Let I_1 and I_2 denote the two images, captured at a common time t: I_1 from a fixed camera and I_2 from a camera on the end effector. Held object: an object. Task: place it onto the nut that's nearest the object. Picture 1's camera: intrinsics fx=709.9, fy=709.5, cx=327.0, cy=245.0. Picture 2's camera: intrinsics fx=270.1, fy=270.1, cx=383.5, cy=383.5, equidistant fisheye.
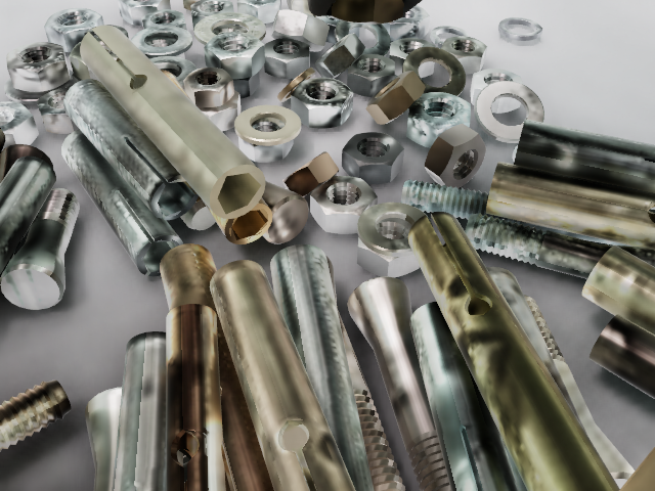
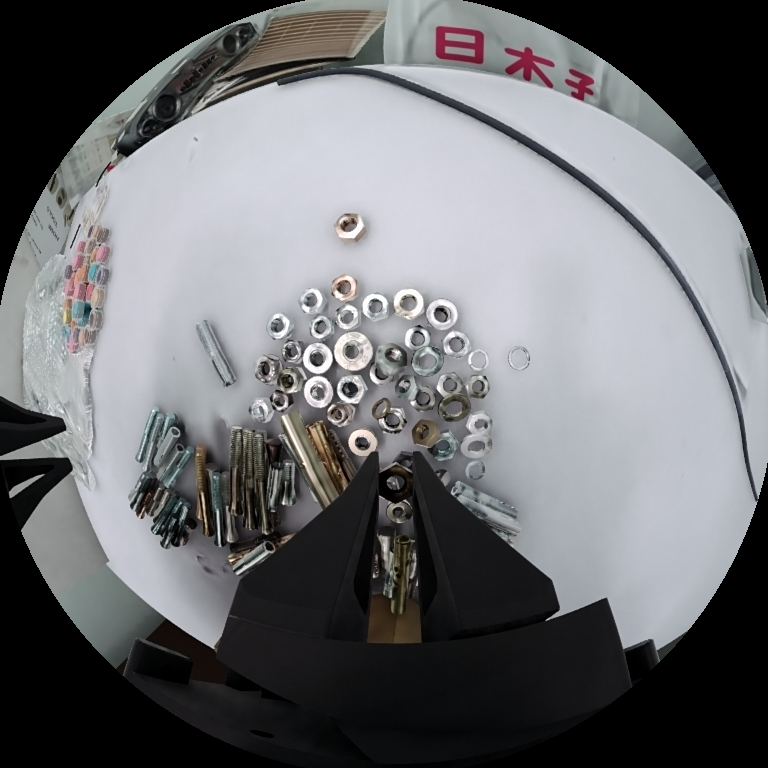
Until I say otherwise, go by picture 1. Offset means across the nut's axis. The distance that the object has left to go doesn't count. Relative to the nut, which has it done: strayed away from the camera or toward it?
away

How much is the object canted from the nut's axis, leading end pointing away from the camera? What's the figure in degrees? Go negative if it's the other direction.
-15

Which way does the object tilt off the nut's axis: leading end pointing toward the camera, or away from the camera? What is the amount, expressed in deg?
Toward, 15°
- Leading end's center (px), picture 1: [361, 16]
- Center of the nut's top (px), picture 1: [373, 147]
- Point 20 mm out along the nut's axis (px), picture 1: [378, 69]
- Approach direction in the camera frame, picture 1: [-0.01, 0.72, 0.69]
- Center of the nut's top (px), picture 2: [405, 466]
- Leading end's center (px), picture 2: [395, 481]
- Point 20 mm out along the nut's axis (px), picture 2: [403, 482]
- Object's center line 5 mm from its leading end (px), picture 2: [395, 483]
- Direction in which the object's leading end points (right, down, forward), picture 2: [0.02, 0.14, 0.99]
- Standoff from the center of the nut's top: 29.6 mm
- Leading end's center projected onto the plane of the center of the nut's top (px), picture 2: [400, 456]
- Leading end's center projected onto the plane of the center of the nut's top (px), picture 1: [356, 135]

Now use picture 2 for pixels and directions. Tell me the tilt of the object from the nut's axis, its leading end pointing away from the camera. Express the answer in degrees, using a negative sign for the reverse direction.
+14

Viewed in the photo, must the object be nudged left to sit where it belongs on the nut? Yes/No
No
